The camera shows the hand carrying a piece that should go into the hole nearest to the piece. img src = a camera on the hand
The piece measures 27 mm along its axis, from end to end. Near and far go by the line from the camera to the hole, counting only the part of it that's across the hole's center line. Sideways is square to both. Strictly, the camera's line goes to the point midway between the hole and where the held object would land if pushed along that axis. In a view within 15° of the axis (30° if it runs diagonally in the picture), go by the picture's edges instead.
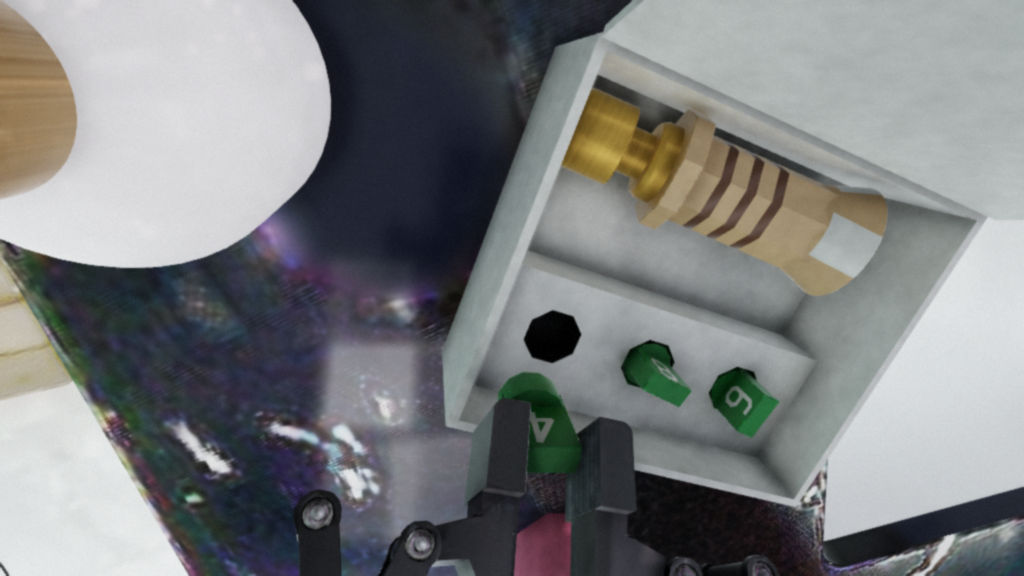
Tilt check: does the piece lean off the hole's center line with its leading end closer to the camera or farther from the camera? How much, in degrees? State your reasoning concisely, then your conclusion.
Leading end at (526, 395)
20 mm back along its center line: (539, 440)
If it were straight, that would be at (541, 442)
The difference has a component of 2.1 px closer to the camera
At about 3.53 px/mm, that's 2.1 / 3.53 = 0.6 mm
Its back end leans asin(0.6 / 20) = 2° that way, so its leading end points farther from the camera
Final answer: farther, 2°

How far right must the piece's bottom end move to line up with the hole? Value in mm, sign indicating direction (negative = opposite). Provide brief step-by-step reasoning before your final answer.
Leading end at (526, 395), hole at (552, 337)
Gap along the axis ≈ 31.6 mm
Pushed straight in, it lands at (509, 341)
Its miss has a component of 41.9 px left
Scale that way ≈ 3.1 px/mm
Offset = 41.9 / 3.1 = 13.5 mm
Final answer: 13.5

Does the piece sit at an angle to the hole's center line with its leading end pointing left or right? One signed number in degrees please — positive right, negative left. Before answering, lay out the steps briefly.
Leading end at (526, 395)
20 mm back along its center line: (539, 440)
If it were straight, that would be at (541, 442)
The difference has a component of 0.5 px left
At about 4.35 px/mm, that's 0.5 / 4.35 = 0.1 mm
Its back end leans asin(0.1 / 20) = 0° that way
Final answer: 0

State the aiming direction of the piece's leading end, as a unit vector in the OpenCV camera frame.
[-0.13, -0.33, 0.93]

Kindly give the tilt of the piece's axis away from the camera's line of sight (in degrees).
32°
